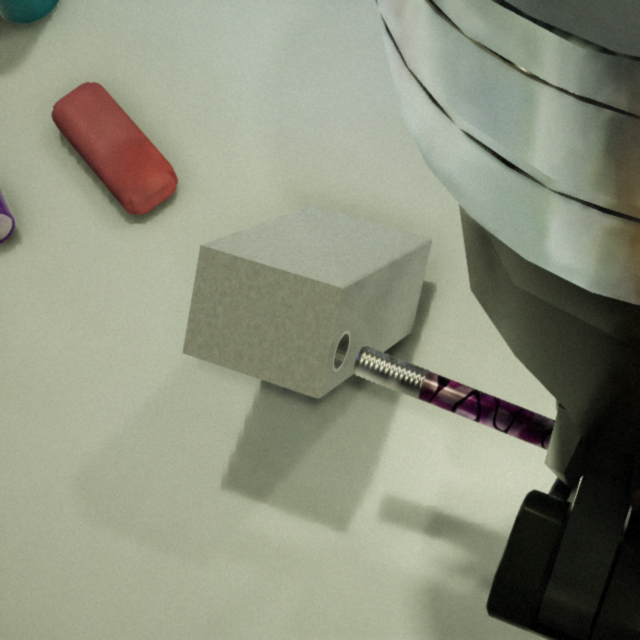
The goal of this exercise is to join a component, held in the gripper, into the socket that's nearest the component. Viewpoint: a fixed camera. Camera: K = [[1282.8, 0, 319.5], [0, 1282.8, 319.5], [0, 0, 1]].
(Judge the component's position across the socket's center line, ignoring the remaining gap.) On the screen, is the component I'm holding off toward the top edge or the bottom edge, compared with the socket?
bottom
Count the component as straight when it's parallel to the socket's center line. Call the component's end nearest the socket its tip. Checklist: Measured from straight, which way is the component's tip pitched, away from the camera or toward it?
The tip is pitched 7° toward the camera.
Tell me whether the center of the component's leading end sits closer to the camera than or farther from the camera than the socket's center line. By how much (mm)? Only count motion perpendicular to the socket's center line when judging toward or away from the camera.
closer, 5.0 mm
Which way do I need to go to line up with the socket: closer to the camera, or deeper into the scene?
Deeper into the scene.
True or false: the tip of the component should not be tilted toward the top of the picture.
True
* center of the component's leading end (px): (358, 359)
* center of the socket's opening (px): (341, 351)
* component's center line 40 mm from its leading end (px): (501, 415)
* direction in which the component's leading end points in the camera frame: [-0.91, -0.36, 0.20]
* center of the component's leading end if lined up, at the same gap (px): (364, 358)
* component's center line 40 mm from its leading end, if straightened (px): (502, 405)
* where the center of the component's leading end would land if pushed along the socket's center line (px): (335, 352)
